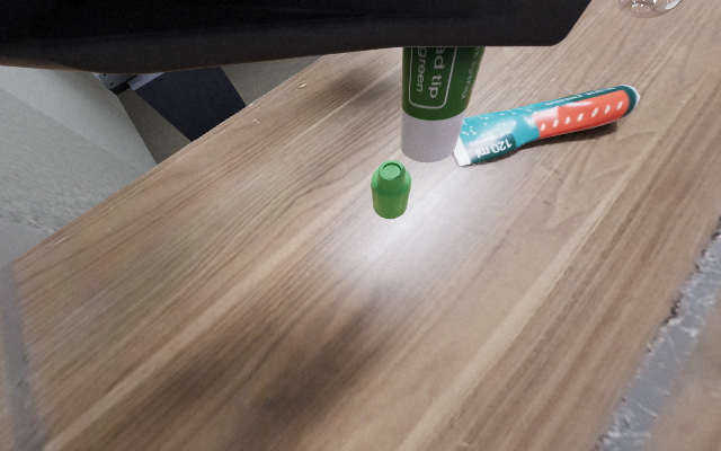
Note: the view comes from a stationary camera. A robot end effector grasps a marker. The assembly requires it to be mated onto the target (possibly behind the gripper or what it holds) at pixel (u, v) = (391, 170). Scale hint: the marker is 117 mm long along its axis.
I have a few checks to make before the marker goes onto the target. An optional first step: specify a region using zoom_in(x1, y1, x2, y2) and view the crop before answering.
zoom_in(320, 0, 530, 210)
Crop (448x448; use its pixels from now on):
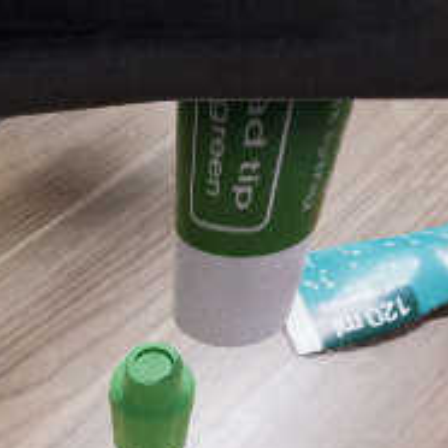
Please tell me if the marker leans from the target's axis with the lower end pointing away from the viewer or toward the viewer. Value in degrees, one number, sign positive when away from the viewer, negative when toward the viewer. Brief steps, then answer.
If it were straight, the marker would be seen about 44° from end-on
It's seen about 52° from end-on
Its upper end leans 52 - 44 = 8° away from the viewer, so its lower end points toward the viewer
Final answer: -8
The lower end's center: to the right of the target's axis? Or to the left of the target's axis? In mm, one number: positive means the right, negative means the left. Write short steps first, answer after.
Lower end at (228, 310), target at (153, 363)
Gap along the axis ≈ 12.5 mm
Pushed straight on, it lands at (215, 361)
Its miss has a component of 61.4 px to the right
Scale that way ≈ 5.69 px/mm
Offset = 61.4 / 5.69 = 10.8 mm
Final answer: +10.8
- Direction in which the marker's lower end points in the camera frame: [0.14, 0.52, 0.85]
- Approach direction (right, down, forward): [0.10, 0.38, 0.92]
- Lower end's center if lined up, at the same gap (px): (156, 313)
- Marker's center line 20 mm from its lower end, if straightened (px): (263, 177)
